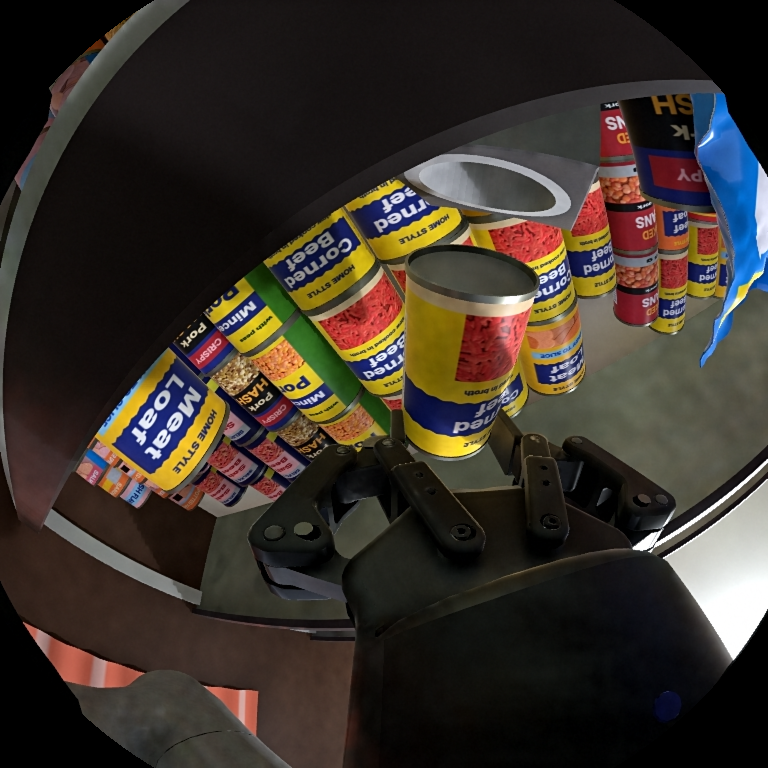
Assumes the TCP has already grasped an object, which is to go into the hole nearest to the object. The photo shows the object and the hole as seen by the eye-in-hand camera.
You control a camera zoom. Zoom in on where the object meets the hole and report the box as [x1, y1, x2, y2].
[280, 0, 740, 460]
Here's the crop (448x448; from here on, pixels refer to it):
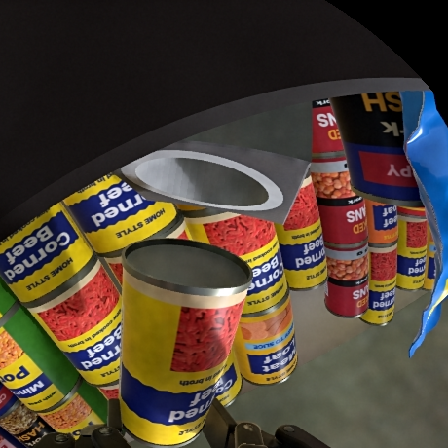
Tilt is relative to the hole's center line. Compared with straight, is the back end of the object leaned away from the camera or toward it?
Away from the camera
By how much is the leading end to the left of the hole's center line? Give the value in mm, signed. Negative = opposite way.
0
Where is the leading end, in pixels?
(188, 258)
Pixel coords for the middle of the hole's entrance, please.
(201, 184)
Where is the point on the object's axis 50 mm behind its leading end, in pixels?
(172, 355)
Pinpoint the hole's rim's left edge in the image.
(136, 174)
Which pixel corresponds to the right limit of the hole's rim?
(266, 201)
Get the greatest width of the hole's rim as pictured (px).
136 px
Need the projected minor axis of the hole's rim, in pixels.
41 px
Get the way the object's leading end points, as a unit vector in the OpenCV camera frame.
[-0.01, -0.73, -0.69]
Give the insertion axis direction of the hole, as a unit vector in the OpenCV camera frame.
[0.16, -0.92, -0.35]
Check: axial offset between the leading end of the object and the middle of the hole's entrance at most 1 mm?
No
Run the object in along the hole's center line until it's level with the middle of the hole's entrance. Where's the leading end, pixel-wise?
(200, 184)
